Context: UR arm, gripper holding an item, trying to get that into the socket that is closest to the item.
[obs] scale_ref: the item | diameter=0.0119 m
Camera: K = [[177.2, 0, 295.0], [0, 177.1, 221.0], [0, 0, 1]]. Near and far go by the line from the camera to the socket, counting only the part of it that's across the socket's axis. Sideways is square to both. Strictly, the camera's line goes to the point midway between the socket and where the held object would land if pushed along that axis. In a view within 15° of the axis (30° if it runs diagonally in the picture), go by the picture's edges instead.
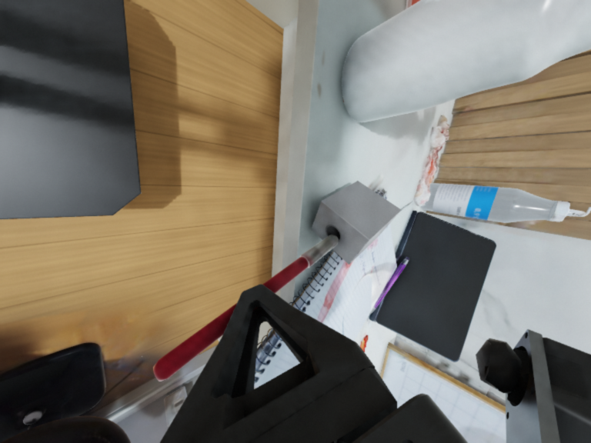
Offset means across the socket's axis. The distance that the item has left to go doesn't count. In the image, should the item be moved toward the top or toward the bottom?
Top
